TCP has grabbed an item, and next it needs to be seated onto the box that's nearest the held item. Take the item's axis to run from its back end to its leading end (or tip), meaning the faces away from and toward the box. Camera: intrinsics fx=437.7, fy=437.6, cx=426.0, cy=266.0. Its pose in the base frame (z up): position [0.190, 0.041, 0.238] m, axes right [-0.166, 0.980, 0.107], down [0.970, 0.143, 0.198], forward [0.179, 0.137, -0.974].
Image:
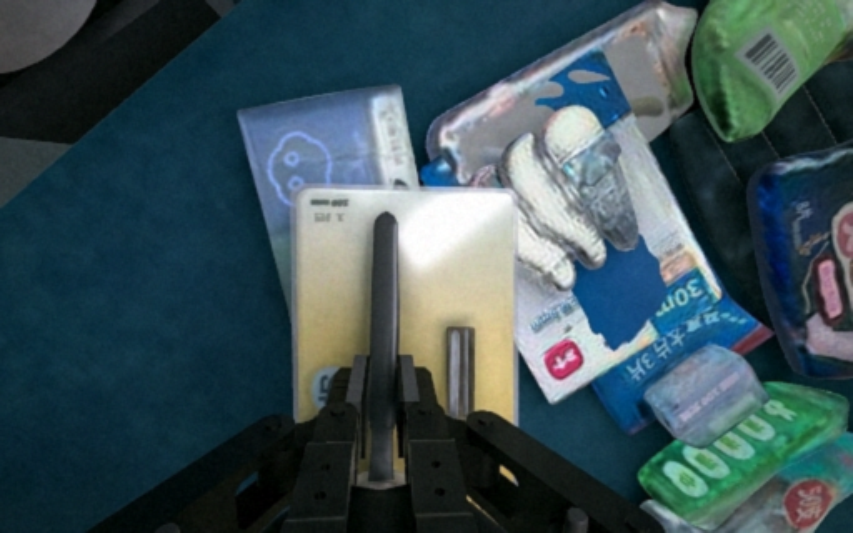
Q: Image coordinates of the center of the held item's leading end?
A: (406, 405)
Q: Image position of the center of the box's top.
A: (378, 369)
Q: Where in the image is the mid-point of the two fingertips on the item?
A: (382, 384)
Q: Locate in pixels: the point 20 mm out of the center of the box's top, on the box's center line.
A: (378, 386)
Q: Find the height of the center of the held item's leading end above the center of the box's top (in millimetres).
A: 41.6
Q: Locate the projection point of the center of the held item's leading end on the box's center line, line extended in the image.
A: (378, 409)
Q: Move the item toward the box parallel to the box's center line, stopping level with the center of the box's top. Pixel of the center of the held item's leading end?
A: (401, 365)
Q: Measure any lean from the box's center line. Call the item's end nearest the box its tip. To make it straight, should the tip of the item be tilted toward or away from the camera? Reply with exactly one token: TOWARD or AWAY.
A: TOWARD
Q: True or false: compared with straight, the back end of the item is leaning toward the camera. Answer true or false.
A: true
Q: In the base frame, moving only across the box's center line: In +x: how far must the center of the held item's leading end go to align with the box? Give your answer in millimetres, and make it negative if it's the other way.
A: 3.6
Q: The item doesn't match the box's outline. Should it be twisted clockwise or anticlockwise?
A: anticlockwise
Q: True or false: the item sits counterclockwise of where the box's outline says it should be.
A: False.
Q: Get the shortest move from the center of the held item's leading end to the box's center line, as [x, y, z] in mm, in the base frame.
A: [3.6, -11.8, 0.0]
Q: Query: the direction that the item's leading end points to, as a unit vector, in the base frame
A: [0.20, 0.05, -0.98]
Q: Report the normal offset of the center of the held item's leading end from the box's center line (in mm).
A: 12.3
